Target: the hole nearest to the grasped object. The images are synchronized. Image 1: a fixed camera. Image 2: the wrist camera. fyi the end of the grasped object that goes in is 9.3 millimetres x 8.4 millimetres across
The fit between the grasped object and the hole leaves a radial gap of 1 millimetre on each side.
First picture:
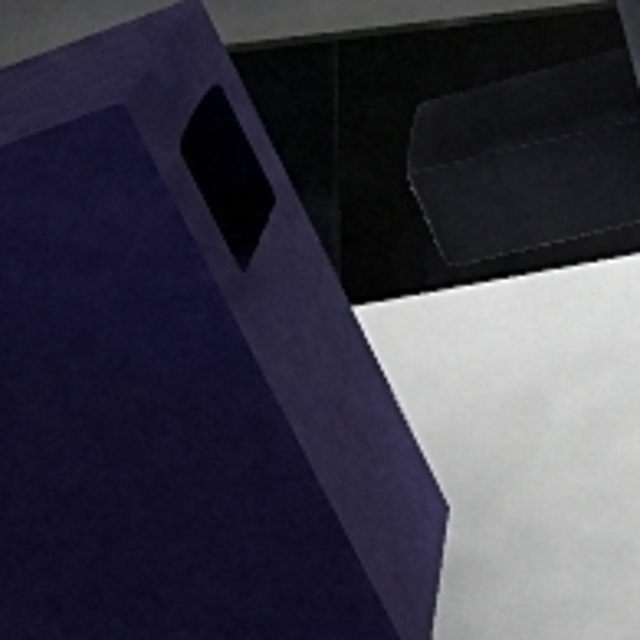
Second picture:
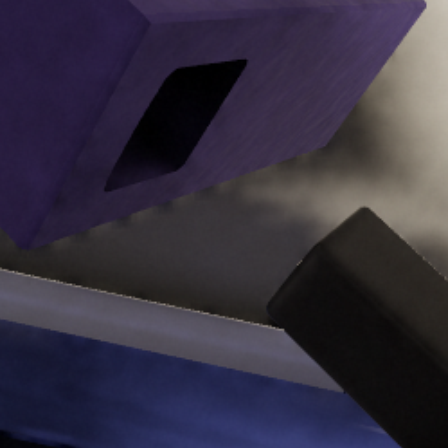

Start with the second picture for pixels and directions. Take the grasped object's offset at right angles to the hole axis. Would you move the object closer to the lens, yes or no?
Yes
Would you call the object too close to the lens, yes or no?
No
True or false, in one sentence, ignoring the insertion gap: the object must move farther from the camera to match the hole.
False, it must not move farther from the camera.
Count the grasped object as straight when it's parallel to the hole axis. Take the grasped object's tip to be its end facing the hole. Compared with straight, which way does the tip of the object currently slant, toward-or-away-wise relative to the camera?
Toward the camera
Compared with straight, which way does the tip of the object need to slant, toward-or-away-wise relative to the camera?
Away from the camera
